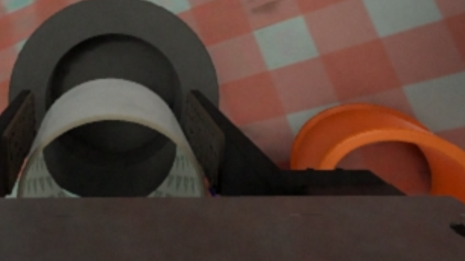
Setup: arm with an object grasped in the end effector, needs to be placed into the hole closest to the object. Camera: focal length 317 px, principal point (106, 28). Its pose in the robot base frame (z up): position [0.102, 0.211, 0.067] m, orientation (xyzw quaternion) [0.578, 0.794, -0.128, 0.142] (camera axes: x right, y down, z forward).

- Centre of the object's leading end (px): (109, 147)
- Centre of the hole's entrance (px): (114, 101)
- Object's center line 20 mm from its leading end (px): (110, 168)
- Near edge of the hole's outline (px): (109, 33)
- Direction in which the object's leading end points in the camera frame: [-0.01, -0.17, 0.99]
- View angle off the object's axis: 30°
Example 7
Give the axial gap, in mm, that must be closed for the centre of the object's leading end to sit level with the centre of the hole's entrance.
Hard to tell from this far: about 13 to 34 mm. A closer look would settle it.
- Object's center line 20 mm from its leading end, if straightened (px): (110, 165)
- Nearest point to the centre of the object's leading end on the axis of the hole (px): (114, 111)
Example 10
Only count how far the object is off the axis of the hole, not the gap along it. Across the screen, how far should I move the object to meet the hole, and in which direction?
4 mm to the right
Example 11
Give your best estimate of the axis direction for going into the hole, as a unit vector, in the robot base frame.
[0.00, -0.40, -0.92]
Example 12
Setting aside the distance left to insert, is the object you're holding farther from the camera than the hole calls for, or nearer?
Farther
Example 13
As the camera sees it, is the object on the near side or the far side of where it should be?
the far side
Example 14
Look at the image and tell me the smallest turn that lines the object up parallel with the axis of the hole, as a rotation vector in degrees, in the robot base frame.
[2, -4, 2]
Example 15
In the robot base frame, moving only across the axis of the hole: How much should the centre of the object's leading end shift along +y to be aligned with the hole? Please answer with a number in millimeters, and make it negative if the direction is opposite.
-3
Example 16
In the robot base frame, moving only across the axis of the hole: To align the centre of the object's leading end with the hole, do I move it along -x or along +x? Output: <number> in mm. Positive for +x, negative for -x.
-21
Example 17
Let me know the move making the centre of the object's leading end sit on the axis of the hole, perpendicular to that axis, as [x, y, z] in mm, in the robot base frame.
[-20.6, -3.0, 1.3]
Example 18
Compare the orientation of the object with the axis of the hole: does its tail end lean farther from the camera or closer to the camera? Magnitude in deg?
5° farther
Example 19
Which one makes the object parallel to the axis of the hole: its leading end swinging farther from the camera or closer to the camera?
Farther
